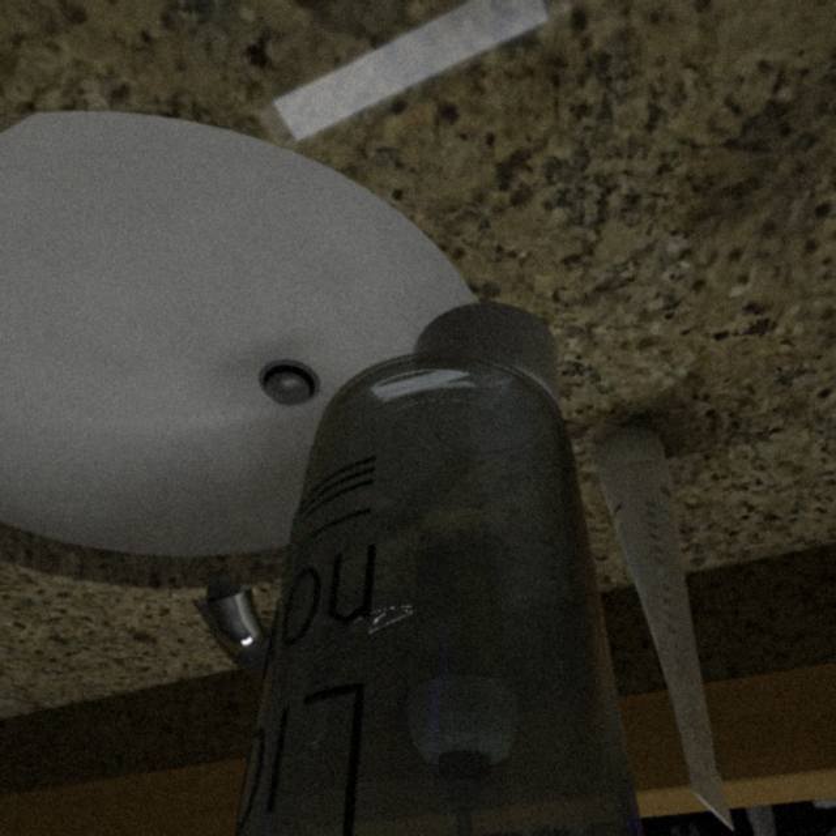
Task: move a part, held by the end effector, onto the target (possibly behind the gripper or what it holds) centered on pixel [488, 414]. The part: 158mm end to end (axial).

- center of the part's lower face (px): x=441, y=440
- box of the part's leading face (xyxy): [319, 346, 564, 514]
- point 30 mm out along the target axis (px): x=494, y=517
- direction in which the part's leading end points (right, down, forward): [0.03, -0.71, 0.70]
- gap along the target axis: 11 mm
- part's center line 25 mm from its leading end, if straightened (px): x=441, y=533
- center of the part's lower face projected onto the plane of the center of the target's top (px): x=441, y=406
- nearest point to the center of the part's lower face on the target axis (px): x=490, y=448

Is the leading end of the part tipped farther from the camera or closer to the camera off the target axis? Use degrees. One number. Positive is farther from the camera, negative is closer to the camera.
0.5

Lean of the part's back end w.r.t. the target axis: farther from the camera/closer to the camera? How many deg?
0.5 deg closer

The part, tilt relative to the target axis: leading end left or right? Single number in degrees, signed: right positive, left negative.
-0.1

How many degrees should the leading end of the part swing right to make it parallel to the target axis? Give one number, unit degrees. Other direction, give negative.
0.1

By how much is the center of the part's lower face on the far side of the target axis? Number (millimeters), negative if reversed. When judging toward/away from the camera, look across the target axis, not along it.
-3

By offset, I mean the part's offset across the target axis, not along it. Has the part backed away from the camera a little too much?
No
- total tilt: 0.5 deg
